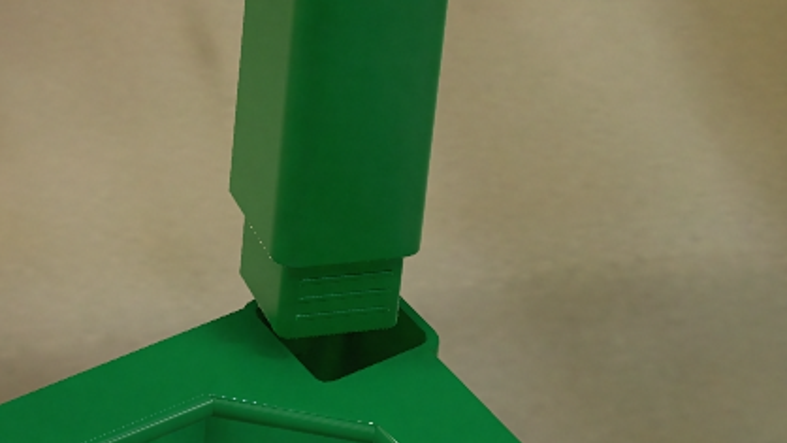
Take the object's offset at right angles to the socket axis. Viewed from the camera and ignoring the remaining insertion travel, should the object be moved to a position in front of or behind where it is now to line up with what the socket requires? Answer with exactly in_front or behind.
in_front

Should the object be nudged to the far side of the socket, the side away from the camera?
No

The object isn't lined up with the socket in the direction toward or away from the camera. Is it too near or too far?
Too far

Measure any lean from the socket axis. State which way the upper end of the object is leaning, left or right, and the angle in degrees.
Right, 1.7 degrees

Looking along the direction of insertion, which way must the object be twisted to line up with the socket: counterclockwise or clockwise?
counterclockwise

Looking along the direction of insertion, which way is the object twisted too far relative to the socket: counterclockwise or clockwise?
clockwise

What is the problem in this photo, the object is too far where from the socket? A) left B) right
A

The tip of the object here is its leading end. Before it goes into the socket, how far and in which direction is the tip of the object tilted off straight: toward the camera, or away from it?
10.1° toward the camera

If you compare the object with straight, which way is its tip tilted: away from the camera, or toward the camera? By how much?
Toward the camera, 10.1 degrees

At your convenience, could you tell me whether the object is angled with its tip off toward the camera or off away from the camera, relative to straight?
Toward
